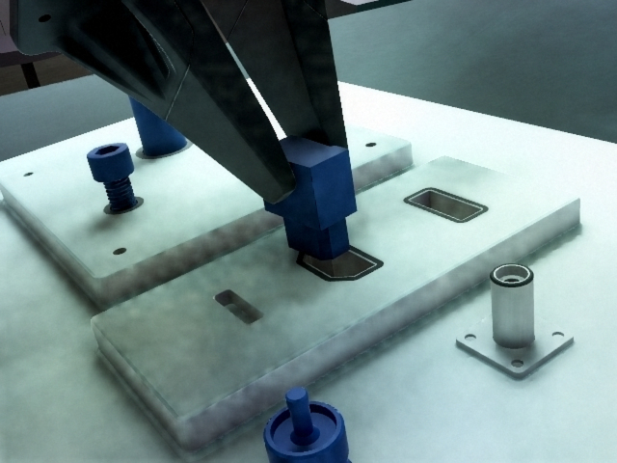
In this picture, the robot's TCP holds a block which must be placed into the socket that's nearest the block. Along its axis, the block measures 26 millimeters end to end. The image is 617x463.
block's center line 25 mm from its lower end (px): [300, 154]
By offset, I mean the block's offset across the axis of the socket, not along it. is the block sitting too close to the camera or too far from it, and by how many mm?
too far from the camera, 7.6 mm
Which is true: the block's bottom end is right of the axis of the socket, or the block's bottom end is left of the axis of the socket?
left
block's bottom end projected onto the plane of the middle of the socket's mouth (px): [316, 247]
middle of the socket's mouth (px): [334, 259]
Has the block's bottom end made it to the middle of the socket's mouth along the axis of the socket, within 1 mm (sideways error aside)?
yes
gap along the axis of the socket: 0.2 mm
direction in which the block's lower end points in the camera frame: [0.15, 0.88, 0.45]
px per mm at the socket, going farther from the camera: 2.0
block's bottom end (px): [316, 247]
